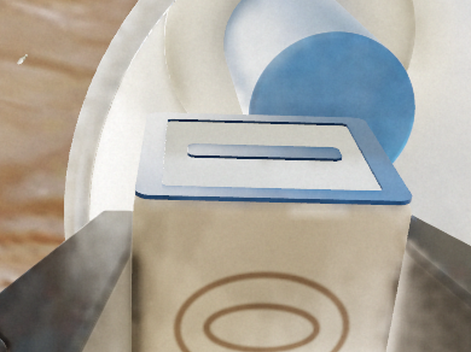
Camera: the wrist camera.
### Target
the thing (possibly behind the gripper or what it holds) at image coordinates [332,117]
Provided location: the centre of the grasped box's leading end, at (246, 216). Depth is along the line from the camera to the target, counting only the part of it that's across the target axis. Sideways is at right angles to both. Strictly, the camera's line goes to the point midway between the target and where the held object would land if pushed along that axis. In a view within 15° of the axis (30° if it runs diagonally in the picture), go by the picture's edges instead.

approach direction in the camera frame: [-0.03, -0.39, 0.92]
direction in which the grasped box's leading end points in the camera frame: [-0.02, -0.44, 0.90]
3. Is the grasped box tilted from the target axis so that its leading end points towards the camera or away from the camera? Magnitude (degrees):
towards, 2.6°
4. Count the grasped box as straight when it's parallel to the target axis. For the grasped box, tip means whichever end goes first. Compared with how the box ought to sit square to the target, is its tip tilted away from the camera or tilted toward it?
Toward it
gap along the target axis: 33.4 mm
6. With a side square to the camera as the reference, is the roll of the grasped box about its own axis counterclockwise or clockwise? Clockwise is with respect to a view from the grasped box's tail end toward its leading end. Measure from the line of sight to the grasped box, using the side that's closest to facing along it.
clockwise
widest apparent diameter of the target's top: 172 px
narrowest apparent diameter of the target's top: 158 px
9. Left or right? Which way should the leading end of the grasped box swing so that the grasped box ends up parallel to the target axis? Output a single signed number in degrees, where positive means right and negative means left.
-2.0
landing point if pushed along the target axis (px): (227, 141)
